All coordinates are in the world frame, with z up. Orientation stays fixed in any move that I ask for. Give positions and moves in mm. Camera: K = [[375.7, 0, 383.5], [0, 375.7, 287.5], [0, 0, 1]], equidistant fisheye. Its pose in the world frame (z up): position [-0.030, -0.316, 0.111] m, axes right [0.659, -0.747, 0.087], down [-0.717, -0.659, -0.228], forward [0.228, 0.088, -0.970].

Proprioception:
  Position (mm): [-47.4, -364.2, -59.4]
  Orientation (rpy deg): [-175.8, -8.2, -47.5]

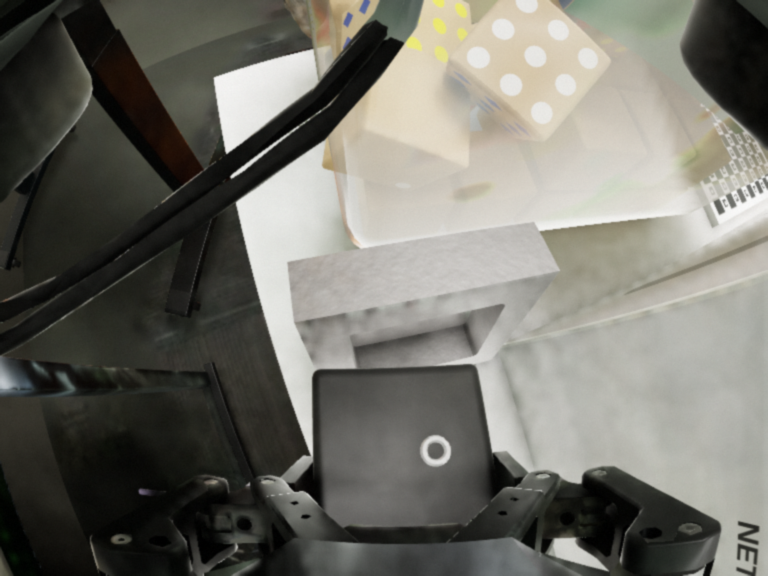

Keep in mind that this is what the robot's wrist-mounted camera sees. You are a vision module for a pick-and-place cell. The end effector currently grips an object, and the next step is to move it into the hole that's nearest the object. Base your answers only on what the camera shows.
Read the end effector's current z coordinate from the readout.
-59.4 mm
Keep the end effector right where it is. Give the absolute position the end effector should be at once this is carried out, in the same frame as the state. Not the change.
[-47.4, -364.2, -59.4]
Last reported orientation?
[-175.8, -8.2, -47.5]
